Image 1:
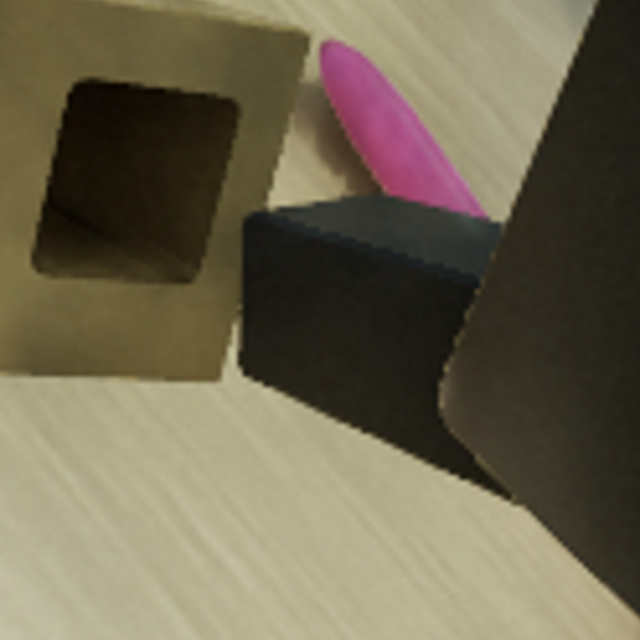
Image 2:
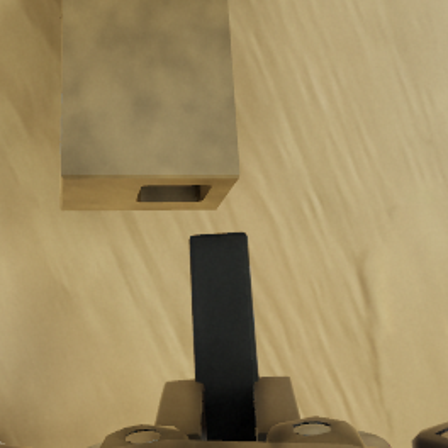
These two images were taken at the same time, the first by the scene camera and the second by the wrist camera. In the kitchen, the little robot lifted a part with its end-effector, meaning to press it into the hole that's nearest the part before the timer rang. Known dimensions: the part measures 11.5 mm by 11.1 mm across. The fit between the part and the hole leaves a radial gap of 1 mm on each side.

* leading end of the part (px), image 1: (306, 282)
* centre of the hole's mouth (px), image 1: (136, 186)
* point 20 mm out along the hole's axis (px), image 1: (314, 276)
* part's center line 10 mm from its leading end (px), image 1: (407, 317)
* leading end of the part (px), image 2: (219, 240)
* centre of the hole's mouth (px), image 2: (172, 193)
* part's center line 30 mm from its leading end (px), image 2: (229, 404)
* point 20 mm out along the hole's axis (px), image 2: (177, 300)
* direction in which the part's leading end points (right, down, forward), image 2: [-0.03, -0.87, 0.49]
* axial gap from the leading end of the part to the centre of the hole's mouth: 8.3 mm
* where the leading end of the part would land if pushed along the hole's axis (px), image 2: (216, 198)
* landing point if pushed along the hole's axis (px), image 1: (236, 246)
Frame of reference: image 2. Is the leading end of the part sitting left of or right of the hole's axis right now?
right
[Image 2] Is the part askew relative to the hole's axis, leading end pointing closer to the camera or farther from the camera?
farther
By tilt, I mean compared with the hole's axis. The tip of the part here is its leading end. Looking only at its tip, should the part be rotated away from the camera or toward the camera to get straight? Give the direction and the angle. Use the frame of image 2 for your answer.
Toward the camera, 5.5°
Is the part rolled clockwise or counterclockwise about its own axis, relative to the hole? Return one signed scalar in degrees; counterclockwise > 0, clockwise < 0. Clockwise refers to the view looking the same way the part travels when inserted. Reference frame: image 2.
12.1
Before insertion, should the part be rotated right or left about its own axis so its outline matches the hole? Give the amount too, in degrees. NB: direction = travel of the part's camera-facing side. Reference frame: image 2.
right, 12.1°
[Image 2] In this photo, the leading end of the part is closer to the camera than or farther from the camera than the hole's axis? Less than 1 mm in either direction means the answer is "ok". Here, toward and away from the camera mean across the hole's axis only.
farther
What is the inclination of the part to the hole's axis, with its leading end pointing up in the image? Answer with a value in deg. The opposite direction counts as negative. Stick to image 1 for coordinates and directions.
-5.0
